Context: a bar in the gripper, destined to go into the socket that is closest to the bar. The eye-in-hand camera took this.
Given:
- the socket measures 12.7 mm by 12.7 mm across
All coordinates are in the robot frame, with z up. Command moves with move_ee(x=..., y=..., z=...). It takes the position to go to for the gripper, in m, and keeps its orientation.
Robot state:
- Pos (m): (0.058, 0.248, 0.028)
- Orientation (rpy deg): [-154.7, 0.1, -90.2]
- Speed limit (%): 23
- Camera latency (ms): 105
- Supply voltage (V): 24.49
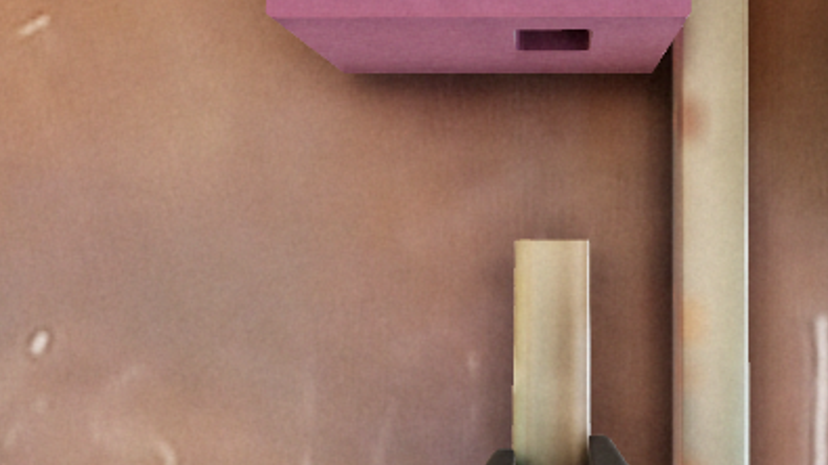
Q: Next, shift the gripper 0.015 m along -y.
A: move_ee(x=0.058, y=0.233, z=0.028)
